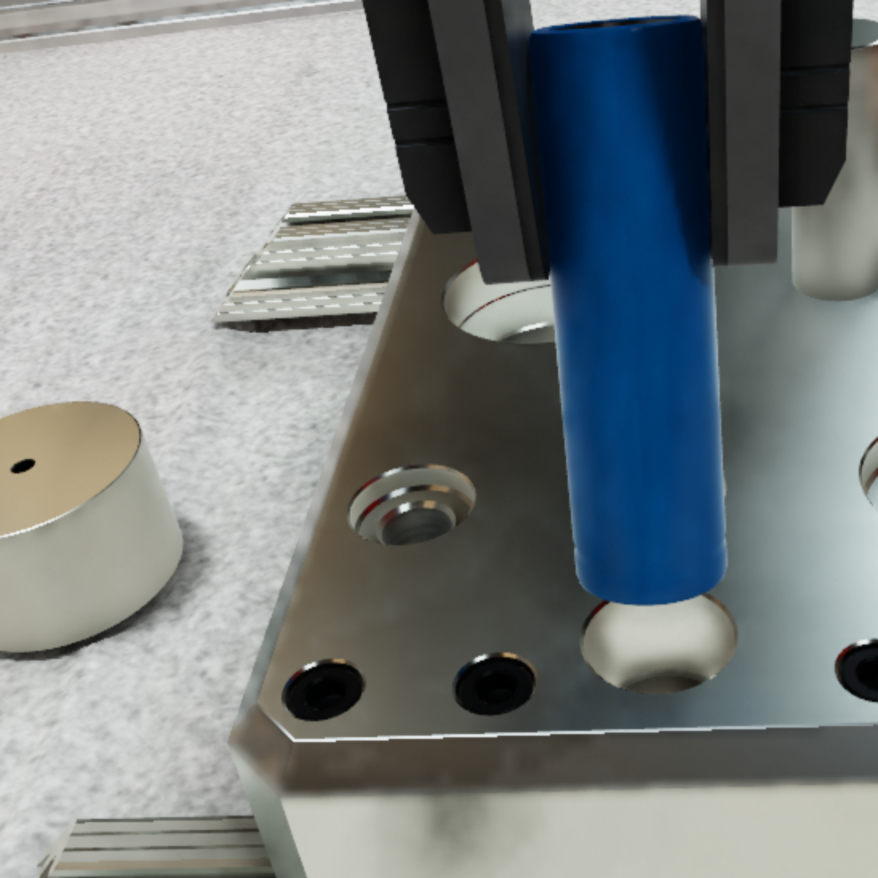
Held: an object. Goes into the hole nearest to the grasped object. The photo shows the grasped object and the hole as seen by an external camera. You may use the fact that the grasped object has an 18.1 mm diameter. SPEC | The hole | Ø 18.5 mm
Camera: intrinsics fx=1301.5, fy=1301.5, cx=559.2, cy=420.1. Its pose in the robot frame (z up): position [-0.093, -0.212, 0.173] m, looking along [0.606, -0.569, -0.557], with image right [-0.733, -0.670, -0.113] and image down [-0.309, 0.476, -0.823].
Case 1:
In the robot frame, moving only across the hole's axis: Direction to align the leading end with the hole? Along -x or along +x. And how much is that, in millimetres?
1 mm -x
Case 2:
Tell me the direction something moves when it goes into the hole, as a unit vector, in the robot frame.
[0.00, 0.00, -1.00]
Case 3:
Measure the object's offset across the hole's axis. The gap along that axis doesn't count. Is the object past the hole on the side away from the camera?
Yes
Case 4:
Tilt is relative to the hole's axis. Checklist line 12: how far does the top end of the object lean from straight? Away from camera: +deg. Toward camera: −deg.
15°
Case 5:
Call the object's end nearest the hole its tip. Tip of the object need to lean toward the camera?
No
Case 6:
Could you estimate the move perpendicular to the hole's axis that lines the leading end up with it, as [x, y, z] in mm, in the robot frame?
[-1.4, 1.4, 0.0]
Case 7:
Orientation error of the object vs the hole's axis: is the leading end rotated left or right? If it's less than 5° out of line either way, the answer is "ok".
ok
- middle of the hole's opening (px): (658, 636)
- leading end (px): (651, 573)
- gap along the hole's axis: 8 mm
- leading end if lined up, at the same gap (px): (653, 584)
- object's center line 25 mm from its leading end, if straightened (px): (635, 400)
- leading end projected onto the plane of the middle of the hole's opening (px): (656, 625)
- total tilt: 15°
